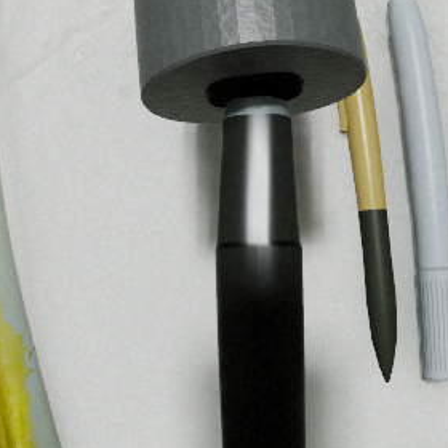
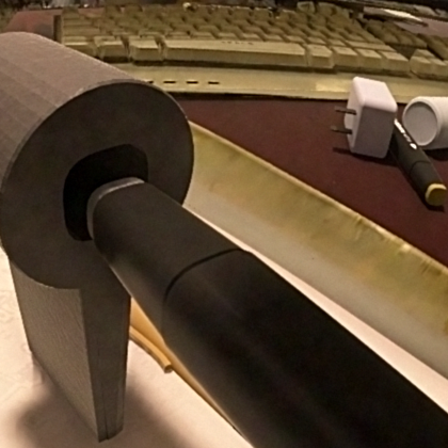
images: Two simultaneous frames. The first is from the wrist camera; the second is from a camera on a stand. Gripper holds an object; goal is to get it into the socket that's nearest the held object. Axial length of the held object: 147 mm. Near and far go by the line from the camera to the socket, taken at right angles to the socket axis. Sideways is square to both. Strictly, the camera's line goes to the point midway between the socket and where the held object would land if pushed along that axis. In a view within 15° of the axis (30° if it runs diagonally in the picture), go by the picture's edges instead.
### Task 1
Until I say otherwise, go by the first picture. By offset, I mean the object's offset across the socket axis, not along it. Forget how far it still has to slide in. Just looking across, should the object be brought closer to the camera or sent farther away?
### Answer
closer

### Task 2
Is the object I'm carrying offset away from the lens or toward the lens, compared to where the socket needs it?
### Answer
It's offset away from the lens.

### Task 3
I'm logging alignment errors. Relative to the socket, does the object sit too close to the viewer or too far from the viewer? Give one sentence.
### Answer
It sits too far from the viewer.

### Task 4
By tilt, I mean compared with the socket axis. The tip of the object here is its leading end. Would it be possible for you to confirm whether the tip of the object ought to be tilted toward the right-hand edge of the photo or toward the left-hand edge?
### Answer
It ought to be tilted toward the left-hand edge.

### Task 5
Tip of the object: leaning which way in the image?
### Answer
Right

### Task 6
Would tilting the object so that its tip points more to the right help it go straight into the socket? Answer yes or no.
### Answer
no
